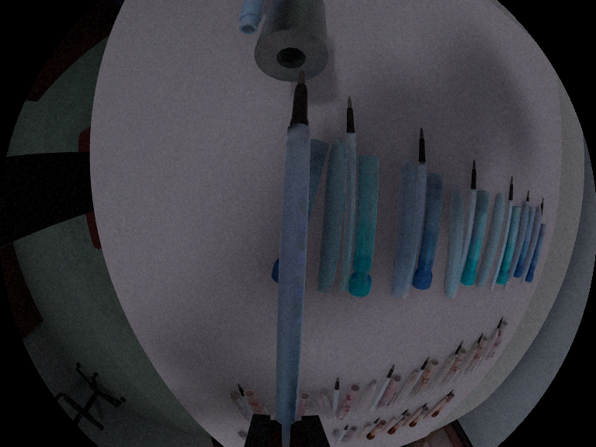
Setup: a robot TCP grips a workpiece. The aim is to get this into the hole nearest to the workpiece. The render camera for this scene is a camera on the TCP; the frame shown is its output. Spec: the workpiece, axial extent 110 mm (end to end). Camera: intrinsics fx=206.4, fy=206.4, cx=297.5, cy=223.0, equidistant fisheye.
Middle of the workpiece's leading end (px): (302, 70)
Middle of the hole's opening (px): (291, 58)
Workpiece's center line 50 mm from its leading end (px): (292, 258)
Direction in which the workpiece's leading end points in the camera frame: [0.05, -0.99, 0.10]
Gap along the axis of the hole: 8.3 mm
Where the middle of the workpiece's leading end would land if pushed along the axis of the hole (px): (303, 54)

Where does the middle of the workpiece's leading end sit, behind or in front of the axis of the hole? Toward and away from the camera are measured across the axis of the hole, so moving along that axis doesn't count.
In front

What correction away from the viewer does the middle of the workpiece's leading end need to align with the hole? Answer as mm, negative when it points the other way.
2.2

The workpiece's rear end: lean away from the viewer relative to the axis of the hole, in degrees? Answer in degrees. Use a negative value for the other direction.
1

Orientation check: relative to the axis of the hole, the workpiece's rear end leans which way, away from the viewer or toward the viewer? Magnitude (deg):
Away, 1°
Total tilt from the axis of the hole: 1°
